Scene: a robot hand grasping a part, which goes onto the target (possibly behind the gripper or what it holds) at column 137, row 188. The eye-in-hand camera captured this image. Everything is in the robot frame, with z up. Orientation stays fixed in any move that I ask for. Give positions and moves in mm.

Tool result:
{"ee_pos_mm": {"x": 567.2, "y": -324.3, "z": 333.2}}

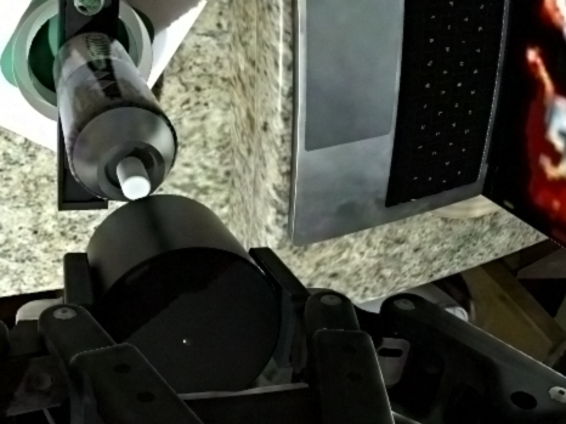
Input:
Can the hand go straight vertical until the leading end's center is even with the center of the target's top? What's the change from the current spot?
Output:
{"x": 0.0, "y": 0.0, "z": -50.1}

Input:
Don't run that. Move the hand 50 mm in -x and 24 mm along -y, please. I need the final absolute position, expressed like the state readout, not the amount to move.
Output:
{"x": 517.2, "y": -348.3, "z": 333.2}
